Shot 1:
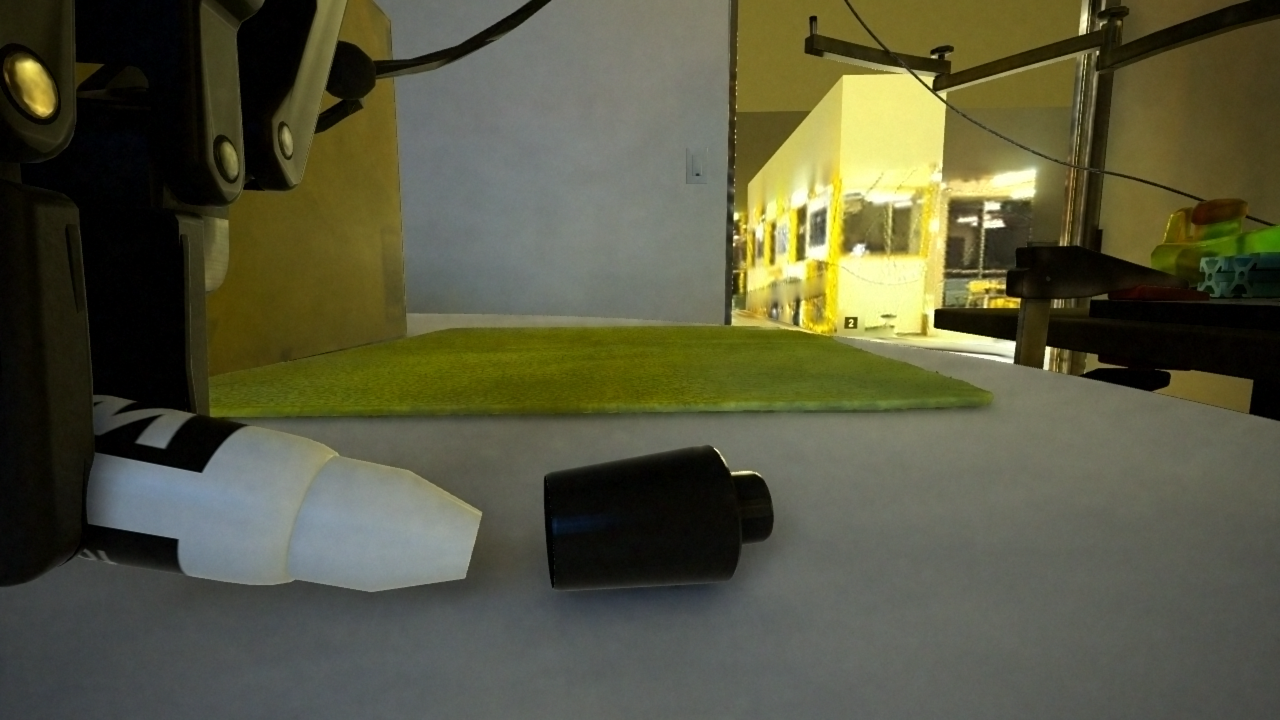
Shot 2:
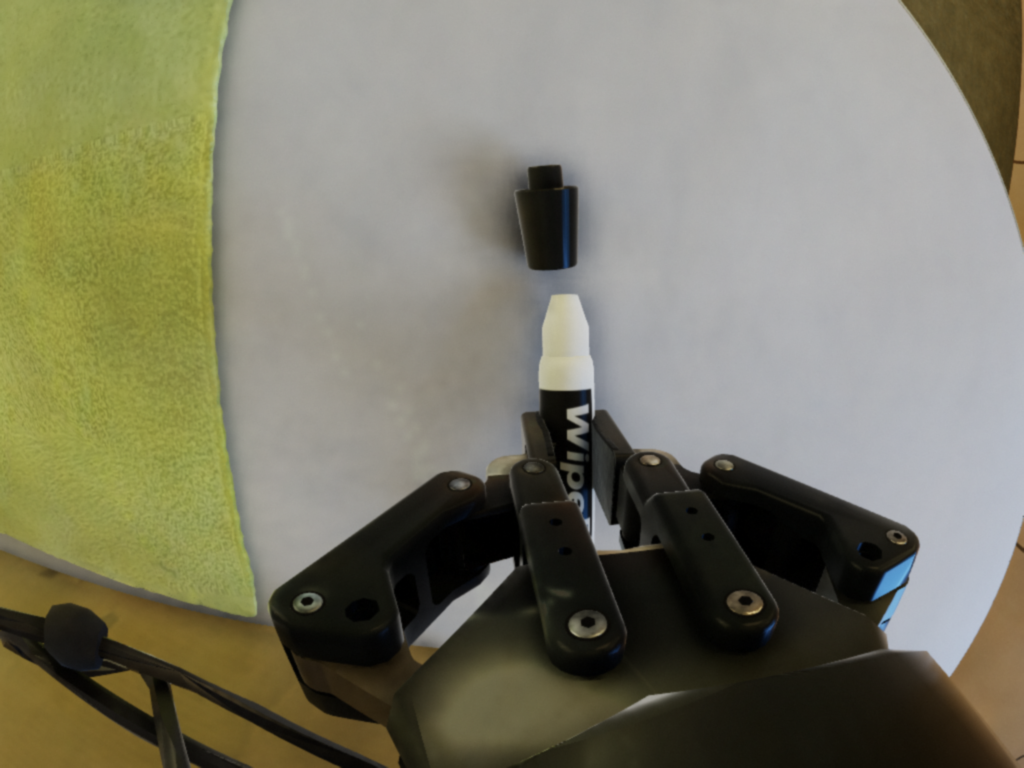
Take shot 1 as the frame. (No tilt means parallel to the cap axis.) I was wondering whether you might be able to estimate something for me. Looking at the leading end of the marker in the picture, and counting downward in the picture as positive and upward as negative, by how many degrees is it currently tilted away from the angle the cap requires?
+17°
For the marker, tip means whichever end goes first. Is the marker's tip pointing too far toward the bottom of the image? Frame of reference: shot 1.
Yes
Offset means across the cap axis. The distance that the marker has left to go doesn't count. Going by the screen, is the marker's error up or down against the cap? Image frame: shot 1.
The error is down on the screen.
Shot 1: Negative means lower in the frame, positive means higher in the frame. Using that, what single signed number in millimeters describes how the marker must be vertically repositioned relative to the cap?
+0.6 mm
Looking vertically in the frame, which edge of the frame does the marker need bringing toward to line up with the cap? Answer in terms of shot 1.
The top edge
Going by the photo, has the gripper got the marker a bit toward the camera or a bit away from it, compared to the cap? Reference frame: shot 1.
A bit toward the camera, 2.9 mm.
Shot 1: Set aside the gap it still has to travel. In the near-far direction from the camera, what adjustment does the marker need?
Move it farther from the camera.
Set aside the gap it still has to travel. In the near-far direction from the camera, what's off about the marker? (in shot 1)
It's too near the camera.
